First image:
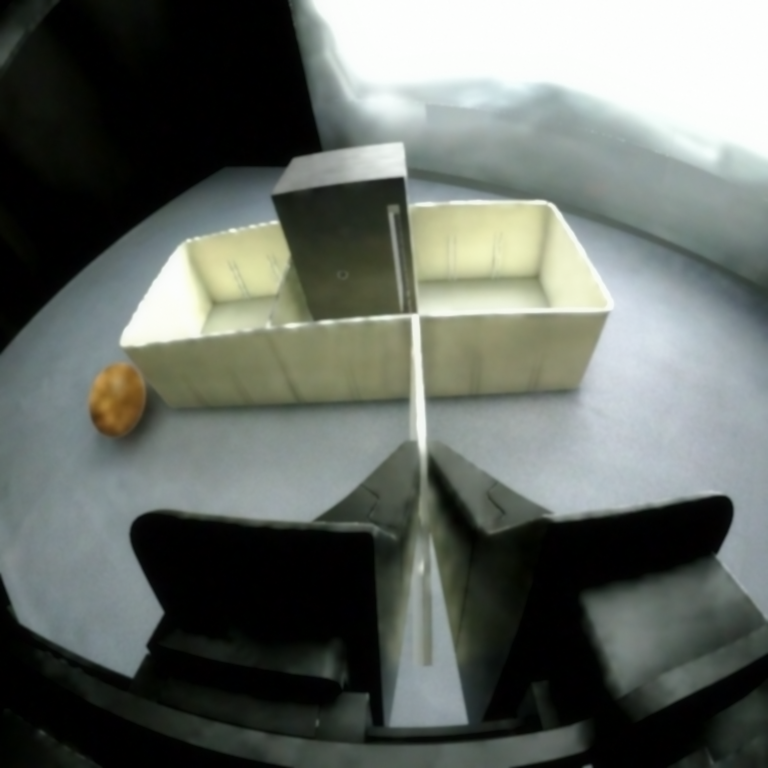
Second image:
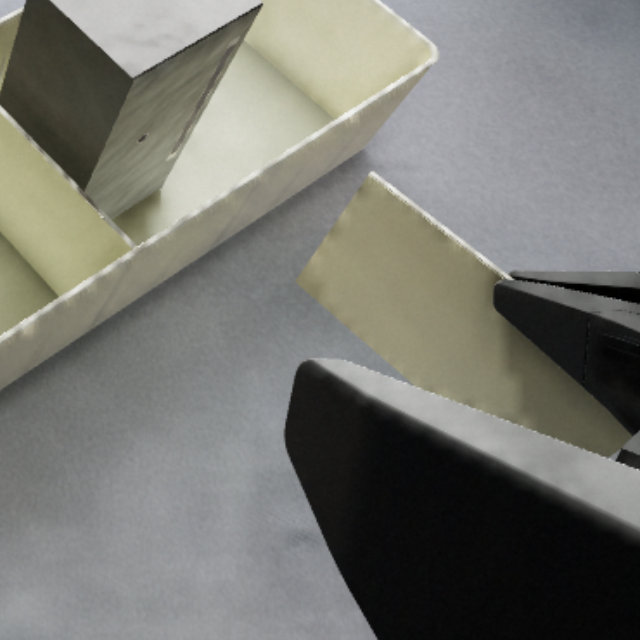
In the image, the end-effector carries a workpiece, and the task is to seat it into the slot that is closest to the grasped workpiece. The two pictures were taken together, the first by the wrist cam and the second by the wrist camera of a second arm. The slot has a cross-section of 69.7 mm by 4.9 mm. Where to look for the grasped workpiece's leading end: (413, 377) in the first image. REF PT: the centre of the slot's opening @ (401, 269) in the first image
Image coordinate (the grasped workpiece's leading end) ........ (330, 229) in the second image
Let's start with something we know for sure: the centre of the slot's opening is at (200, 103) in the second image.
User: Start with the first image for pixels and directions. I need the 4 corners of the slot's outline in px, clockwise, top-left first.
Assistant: (388, 212), (398, 212), (410, 315), (402, 316)
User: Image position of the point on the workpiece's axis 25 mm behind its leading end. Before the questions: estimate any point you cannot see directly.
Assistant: (415, 424)
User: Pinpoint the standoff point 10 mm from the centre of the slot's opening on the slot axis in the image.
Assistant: (401, 280)
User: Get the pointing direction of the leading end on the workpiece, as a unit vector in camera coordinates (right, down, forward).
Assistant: [0.02, -0.75, 0.67]
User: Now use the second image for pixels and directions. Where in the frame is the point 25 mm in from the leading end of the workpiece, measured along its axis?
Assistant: (386, 274)
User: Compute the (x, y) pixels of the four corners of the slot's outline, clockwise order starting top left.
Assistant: (227, 48), (236, 43), (177, 150), (169, 155)
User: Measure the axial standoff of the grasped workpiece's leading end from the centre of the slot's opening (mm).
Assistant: 68.4
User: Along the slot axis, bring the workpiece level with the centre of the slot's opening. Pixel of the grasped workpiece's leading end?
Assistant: (201, 109)
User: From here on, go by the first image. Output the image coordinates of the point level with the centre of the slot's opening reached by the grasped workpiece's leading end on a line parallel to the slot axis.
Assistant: (409, 278)
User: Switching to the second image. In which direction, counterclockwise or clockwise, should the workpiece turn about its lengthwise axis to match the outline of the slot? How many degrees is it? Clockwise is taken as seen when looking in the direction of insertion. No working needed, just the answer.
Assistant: 5° counterclockwise
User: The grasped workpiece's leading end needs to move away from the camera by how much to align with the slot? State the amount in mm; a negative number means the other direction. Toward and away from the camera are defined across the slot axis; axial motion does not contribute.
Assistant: -8.0
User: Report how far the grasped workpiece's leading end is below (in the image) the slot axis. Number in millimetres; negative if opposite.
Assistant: 1.5
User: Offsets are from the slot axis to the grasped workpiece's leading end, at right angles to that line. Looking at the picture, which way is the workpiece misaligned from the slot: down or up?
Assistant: Down
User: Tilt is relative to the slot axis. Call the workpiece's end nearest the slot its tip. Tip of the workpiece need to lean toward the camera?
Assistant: Yes
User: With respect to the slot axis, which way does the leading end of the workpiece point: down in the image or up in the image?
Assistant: Down
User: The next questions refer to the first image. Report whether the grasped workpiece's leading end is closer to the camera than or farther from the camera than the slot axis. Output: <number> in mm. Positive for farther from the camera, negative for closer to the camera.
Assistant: 6.8
